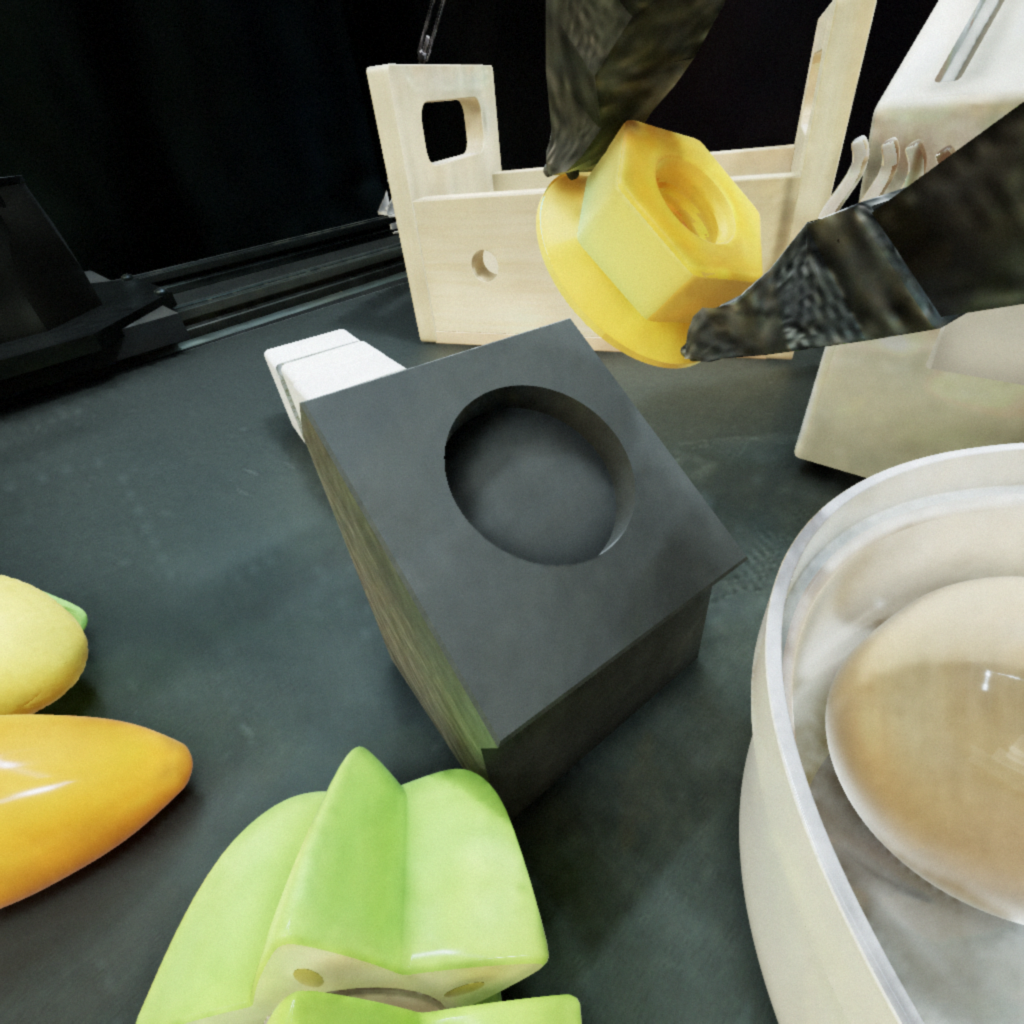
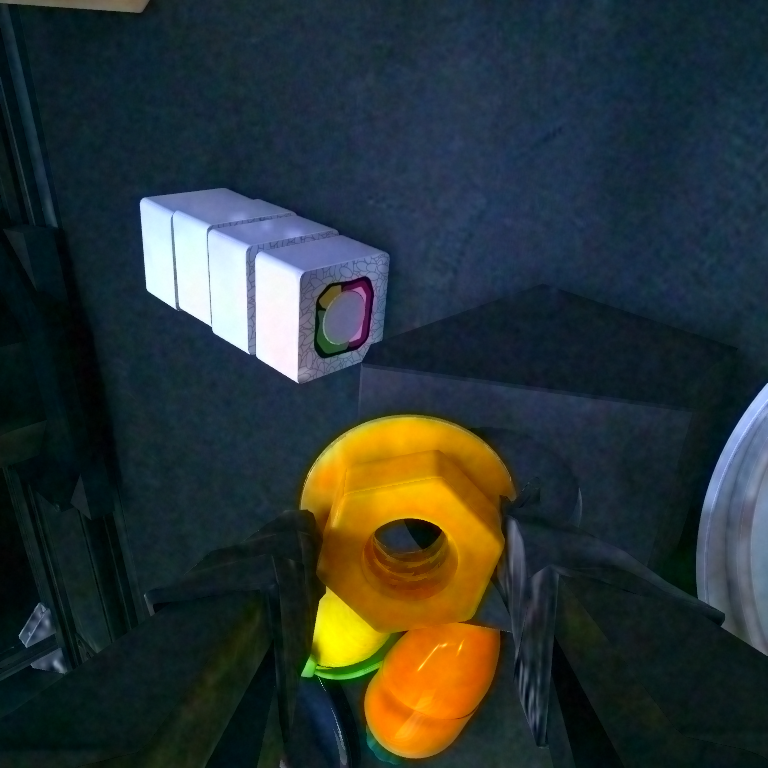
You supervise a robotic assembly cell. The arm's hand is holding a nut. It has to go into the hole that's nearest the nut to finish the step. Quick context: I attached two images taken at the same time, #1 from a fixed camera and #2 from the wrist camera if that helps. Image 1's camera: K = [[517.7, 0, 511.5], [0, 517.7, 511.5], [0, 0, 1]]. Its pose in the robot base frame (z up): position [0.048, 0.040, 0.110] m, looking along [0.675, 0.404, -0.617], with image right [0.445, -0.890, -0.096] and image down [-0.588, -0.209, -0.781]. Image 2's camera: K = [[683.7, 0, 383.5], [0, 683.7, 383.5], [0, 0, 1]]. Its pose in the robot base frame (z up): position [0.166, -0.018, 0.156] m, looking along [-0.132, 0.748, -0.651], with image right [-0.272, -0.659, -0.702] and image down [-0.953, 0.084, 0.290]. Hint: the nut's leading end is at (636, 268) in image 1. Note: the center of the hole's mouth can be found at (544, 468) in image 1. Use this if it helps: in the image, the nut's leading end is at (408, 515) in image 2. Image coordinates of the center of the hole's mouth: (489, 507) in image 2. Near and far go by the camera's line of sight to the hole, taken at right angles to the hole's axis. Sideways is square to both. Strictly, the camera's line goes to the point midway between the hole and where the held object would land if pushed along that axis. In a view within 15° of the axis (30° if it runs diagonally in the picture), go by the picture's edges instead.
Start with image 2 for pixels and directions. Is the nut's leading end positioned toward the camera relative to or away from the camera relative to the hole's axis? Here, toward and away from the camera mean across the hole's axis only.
Toward

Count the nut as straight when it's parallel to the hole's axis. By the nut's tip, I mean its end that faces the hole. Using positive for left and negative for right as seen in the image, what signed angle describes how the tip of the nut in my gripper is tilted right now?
8°

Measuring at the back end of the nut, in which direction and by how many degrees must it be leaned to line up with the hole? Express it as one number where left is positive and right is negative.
+8°

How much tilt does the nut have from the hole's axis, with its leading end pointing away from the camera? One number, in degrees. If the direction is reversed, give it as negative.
5
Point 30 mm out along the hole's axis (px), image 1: (625, 359)
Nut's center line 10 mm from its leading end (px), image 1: (683, 215)
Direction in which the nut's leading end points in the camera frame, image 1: [-0.44, 0.31, 0.84]
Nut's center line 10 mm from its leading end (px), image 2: (409, 550)
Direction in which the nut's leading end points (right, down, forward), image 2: [0.02, -0.33, 0.94]
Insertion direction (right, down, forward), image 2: [0.17, -0.40, 0.90]
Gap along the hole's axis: 28.4 mm
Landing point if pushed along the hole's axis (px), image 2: (427, 431)
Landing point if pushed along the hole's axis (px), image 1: (564, 383)
